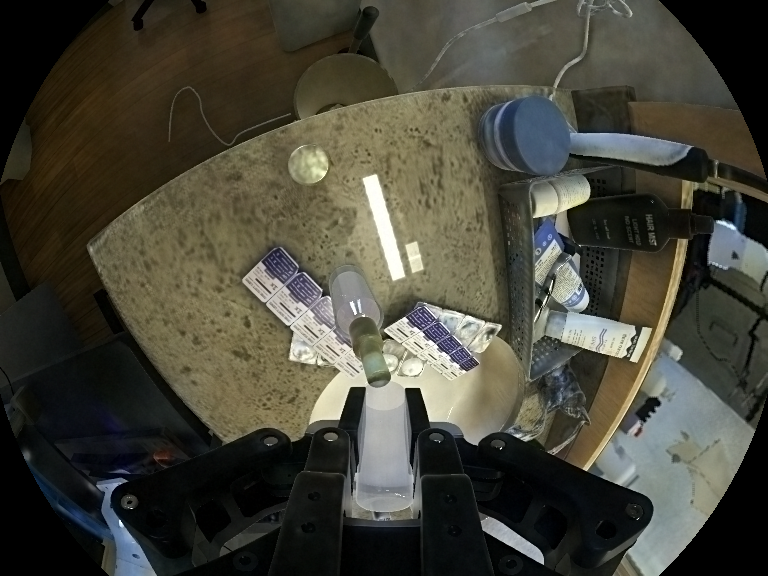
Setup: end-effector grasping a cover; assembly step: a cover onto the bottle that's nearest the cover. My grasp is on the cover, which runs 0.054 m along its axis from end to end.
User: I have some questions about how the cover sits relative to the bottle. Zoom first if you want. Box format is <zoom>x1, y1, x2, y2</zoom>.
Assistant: <zoom>320, 330, 460, 470</zoom>
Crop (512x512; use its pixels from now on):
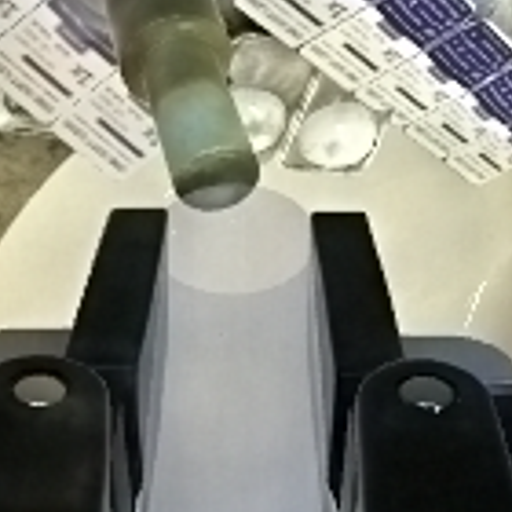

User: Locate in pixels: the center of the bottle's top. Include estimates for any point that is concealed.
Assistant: (219, 183)

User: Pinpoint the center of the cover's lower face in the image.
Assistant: (233, 242)

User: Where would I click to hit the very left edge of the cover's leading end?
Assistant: (153, 254)

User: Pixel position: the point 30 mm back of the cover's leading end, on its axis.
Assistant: (234, 435)

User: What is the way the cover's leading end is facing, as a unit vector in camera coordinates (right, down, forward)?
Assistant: [0.00, -0.40, 0.91]

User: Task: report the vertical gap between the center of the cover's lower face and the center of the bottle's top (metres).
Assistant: 0.010 m

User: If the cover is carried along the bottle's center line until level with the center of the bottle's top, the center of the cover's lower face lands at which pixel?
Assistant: (217, 193)

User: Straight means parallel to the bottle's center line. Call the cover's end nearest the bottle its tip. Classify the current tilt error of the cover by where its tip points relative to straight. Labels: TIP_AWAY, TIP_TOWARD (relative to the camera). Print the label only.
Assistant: TIP_AWAY

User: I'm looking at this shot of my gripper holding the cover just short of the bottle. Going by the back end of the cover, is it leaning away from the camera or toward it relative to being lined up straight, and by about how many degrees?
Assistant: Toward the camera, 3°

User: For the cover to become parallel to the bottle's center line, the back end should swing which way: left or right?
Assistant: Right

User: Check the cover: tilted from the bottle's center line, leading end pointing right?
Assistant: Yes

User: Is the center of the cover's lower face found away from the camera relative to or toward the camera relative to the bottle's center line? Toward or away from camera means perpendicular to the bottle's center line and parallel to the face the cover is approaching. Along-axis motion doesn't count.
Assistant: Away

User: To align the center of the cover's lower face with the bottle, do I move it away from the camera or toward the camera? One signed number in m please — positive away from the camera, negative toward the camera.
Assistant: -0.002

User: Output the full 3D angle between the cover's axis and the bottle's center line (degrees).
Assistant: 13°
